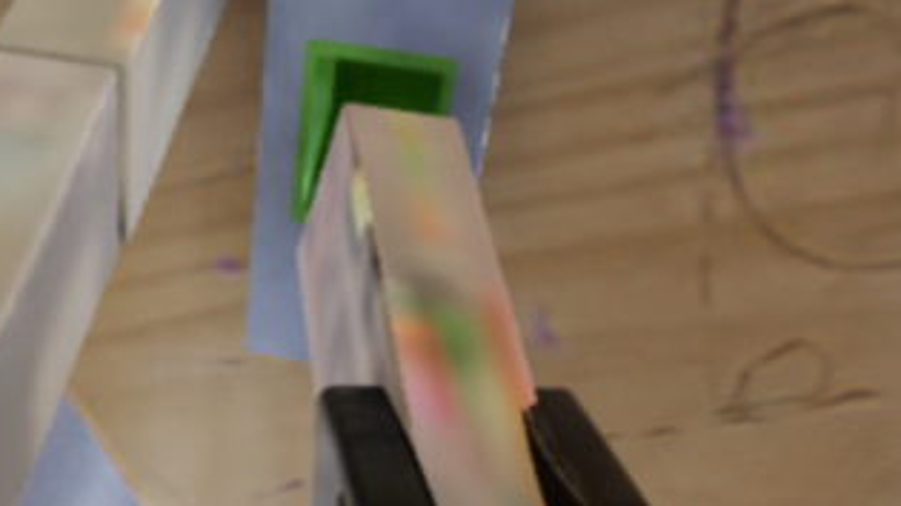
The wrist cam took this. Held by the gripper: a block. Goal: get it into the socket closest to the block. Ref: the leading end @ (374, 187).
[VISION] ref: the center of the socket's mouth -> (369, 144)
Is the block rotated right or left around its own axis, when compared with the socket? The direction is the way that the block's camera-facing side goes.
right
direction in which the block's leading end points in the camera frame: [0.00, -0.66, 0.75]
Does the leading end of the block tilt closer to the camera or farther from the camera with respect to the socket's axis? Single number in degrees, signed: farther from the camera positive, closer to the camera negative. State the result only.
5
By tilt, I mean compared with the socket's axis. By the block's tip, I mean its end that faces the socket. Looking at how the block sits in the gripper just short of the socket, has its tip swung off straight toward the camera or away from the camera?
Its tip has swung 5° away from the camera.
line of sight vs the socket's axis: 38°
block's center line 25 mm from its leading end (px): (397, 315)
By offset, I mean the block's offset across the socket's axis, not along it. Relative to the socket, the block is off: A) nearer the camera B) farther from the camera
B
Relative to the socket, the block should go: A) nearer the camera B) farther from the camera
A
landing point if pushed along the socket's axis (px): (382, 154)
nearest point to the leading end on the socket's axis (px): (361, 178)
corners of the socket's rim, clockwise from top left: (316, 54), (444, 73), (418, 229), (301, 209)
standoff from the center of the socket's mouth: 7.1 mm
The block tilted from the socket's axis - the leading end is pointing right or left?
left
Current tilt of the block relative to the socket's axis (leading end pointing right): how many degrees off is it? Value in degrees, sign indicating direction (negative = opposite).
-14
